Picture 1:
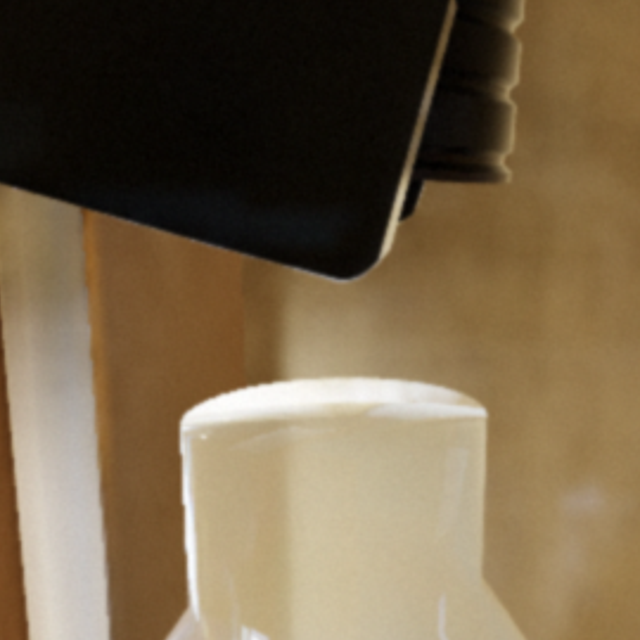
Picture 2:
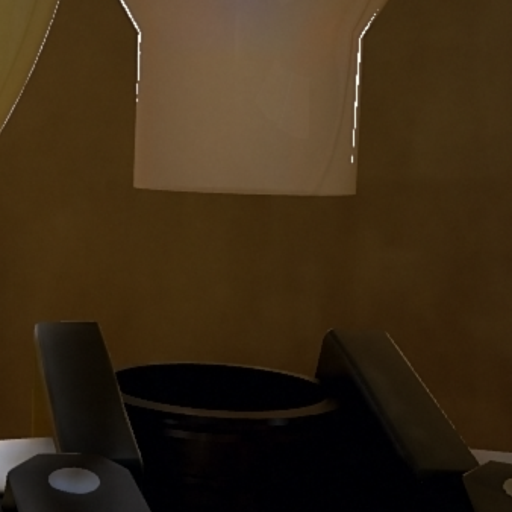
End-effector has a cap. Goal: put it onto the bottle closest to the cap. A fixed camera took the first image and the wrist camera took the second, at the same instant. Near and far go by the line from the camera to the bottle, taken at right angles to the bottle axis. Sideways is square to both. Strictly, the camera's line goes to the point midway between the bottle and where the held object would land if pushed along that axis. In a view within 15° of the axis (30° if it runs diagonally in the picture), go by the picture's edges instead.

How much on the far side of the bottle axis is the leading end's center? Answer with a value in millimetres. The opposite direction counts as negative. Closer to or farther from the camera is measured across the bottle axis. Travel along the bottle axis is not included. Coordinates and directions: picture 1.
-2.2
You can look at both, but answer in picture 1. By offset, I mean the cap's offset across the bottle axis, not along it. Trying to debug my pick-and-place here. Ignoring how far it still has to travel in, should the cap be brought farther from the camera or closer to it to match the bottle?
Farther
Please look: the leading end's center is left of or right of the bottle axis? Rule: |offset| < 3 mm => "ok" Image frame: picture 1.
ok
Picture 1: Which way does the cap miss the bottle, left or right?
left
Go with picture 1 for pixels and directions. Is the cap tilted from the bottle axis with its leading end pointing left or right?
Left
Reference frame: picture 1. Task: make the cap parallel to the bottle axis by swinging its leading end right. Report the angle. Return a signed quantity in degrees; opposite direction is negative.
2.3
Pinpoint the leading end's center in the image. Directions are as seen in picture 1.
(324, 161)
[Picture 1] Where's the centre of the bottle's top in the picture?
(343, 414)
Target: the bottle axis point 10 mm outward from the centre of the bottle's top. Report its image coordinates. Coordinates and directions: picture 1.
(343, 306)
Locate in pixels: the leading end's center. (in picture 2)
(216, 385)
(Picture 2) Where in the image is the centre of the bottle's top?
(242, 190)
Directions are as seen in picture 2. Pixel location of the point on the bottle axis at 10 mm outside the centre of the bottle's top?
(239, 277)
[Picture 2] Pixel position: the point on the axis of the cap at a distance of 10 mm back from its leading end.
(211, 470)
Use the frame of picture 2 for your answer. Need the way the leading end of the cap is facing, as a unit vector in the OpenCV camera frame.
[0.03, -0.99, -0.14]
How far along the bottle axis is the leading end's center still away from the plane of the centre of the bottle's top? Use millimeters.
22.5 mm
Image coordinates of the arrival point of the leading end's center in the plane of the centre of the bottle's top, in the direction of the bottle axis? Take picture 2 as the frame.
(224, 189)
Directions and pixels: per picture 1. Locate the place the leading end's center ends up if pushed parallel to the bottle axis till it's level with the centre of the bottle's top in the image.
(326, 422)
